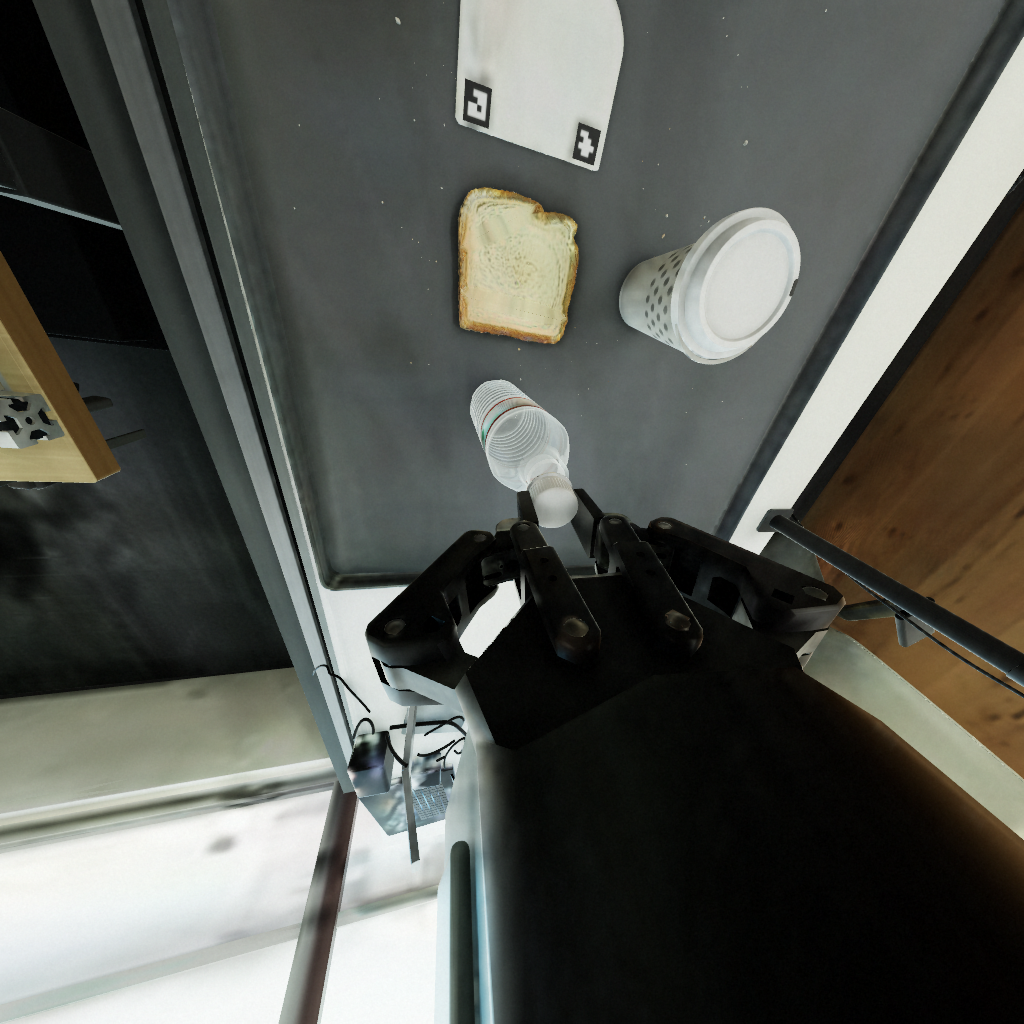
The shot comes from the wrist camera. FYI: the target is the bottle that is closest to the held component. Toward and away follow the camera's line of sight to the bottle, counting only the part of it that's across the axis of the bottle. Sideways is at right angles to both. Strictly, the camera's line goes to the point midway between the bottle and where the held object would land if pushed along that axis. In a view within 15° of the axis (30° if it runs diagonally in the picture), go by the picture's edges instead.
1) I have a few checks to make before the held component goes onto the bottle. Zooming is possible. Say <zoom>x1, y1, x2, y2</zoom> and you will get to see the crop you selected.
<zoom>500, 440, 600, 540</zoom>
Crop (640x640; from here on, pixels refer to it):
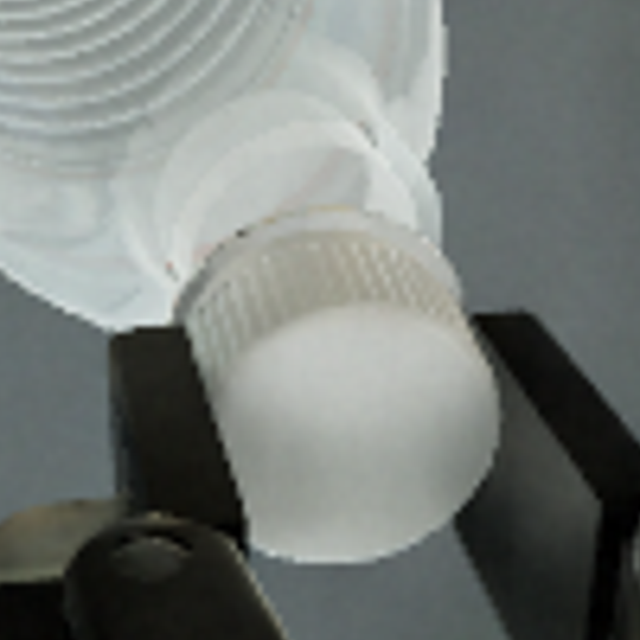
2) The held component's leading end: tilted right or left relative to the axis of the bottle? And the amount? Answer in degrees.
6 degrees right
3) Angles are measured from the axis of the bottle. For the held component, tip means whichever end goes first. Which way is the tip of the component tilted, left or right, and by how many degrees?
Right, 6 degrees
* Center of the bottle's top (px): [304, 256]
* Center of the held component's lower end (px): [312, 343]
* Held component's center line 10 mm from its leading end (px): [334, 404]
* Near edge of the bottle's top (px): [247, 167]
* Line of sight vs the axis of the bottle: 31 degrees
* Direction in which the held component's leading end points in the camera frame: [-0.09, -0.56, 0.83]
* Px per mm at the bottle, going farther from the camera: 9.2
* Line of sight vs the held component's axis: 33 degrees
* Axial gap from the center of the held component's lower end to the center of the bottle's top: 11.5 mm
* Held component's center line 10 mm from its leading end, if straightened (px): [347, 399]
